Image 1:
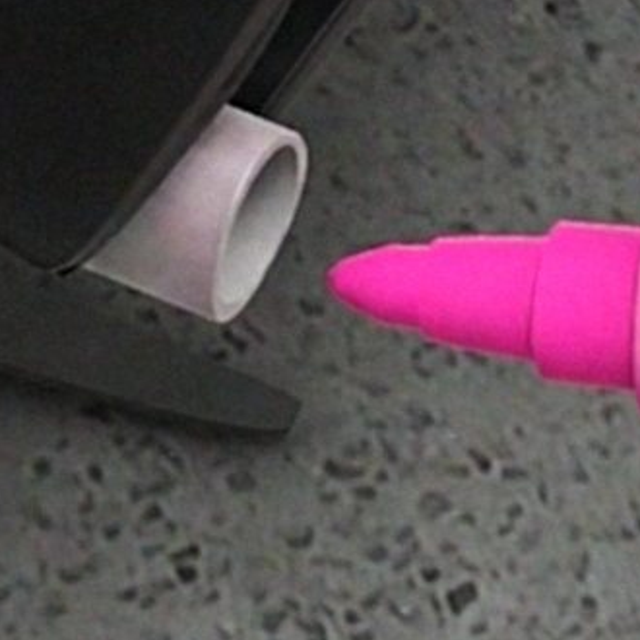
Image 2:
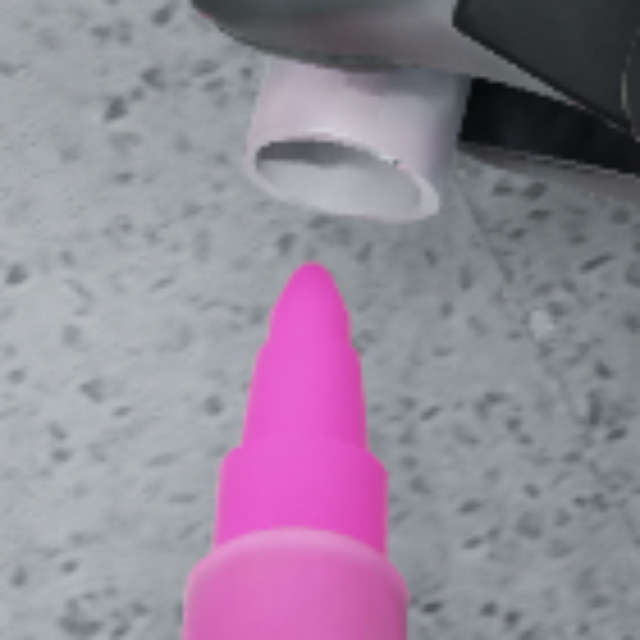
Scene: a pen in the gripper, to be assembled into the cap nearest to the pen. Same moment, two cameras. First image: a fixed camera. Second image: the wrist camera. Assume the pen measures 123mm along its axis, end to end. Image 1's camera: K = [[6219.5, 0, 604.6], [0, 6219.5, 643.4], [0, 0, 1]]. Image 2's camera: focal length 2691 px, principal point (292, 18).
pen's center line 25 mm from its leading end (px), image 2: (298, 580)
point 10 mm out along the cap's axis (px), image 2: (305, 304)
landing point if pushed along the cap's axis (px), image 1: (255, 248)
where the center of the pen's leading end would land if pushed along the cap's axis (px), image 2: (331, 190)
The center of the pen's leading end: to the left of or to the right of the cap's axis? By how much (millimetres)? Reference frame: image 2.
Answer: 0 mm
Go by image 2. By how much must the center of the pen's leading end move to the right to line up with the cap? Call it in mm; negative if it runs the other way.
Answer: 0
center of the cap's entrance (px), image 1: (259, 223)
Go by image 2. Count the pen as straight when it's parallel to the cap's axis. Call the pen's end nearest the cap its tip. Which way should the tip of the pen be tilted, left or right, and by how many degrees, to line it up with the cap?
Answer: Right, 10 degrees
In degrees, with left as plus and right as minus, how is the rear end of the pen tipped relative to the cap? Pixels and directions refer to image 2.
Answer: -10°
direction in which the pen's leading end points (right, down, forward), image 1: [-0.96, -0.11, 0.25]
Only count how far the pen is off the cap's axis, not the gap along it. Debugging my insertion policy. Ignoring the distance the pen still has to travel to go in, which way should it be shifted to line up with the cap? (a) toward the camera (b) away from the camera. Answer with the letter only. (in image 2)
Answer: a
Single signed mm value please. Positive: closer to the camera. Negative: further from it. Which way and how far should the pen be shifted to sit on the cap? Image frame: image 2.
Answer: 2
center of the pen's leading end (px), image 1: (329, 279)
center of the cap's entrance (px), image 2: (337, 178)
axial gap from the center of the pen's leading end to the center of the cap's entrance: 6 mm
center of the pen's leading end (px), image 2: (312, 265)
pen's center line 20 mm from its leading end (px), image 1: (592, 305)
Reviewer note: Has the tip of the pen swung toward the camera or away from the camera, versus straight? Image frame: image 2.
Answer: The tip has swung 13° away from the camera.
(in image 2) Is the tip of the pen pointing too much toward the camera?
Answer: No
